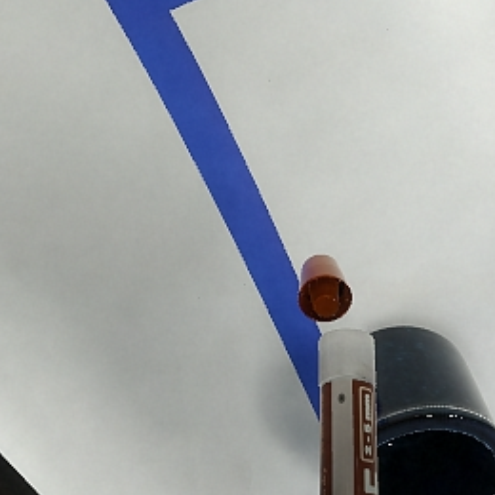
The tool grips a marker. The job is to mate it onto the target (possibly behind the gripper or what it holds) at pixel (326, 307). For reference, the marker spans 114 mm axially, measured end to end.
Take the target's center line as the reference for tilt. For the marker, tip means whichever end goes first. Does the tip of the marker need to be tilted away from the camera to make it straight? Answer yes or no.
yes
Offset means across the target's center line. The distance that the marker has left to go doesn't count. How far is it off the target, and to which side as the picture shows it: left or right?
4.6 mm to the right
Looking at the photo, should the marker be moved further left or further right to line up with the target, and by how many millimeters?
Further left, 4.6 mm
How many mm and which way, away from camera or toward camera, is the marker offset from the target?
7.2 mm away from the camera.
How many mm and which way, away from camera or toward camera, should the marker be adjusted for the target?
7.2 mm toward the camera.
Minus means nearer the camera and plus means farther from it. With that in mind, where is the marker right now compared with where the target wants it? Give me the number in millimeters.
+7.2 mm
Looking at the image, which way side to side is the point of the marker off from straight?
Right
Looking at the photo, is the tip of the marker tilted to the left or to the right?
To the right.
